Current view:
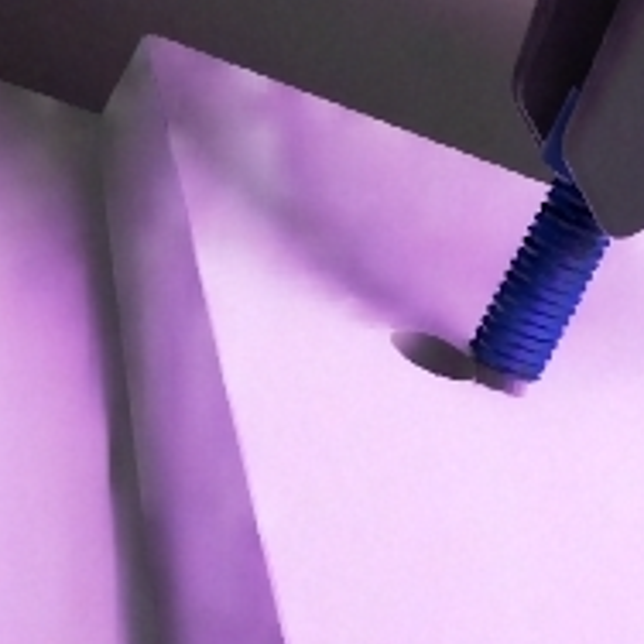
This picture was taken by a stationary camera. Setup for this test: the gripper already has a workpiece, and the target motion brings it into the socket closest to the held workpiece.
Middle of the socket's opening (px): (434, 353)
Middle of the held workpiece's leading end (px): (503, 362)
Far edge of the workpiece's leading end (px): (509, 351)
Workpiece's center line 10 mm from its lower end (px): (549, 273)
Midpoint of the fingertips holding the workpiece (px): (560, 163)
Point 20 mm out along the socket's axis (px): (532, 176)
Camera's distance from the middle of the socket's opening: 14.6 cm
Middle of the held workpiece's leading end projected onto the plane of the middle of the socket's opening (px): (494, 379)
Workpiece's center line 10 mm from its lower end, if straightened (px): (552, 275)

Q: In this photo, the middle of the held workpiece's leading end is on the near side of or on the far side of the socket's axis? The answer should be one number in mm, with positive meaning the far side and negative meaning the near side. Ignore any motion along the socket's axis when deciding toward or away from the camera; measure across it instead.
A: 1.0

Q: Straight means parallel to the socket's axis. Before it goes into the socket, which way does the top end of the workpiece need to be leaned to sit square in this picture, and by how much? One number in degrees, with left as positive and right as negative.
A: -1.8°

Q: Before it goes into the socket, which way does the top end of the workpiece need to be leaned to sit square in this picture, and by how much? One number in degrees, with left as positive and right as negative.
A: -1.8°
